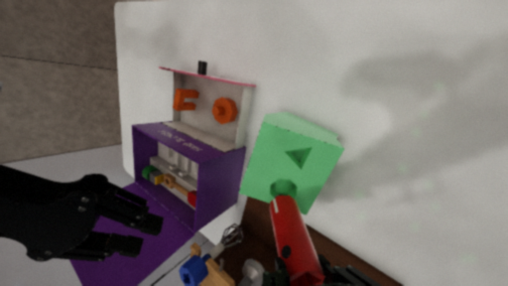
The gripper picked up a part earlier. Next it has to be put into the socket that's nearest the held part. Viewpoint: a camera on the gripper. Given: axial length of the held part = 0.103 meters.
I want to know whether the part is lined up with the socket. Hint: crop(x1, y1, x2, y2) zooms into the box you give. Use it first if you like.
crop(200, 106, 380, 286)
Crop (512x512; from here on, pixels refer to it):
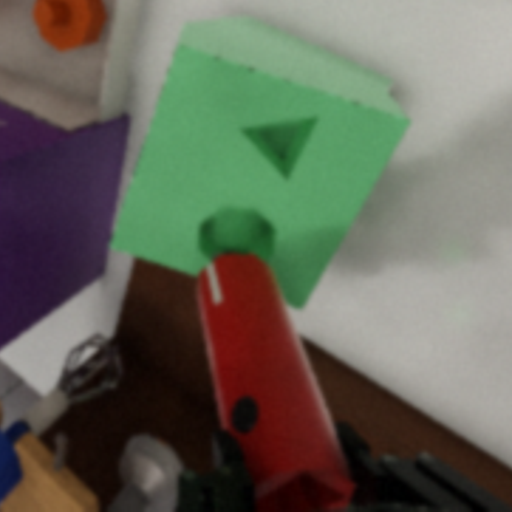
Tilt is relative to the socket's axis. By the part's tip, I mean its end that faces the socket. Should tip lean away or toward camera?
away
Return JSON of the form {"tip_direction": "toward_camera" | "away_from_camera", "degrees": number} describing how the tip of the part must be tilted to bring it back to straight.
{"tip_direction": "away_from_camera", "degrees": 5}
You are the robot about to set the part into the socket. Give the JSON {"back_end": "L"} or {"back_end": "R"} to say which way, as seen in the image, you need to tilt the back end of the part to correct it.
{"back_end": "L"}
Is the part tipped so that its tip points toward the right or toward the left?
Its tip points toward the left.
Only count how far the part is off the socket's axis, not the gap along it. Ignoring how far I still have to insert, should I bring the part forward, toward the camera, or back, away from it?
I should bring it forward.
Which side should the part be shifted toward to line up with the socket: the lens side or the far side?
the lens side
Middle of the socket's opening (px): (236, 239)
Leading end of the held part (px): (227, 258)
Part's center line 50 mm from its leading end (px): (253, 348)
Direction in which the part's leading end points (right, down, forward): [-0.07, -0.44, 0.89]
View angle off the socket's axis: 37°
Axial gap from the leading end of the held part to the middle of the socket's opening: 2.6 mm
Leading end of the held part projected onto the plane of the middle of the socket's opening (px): (227, 254)
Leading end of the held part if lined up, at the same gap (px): (236, 243)
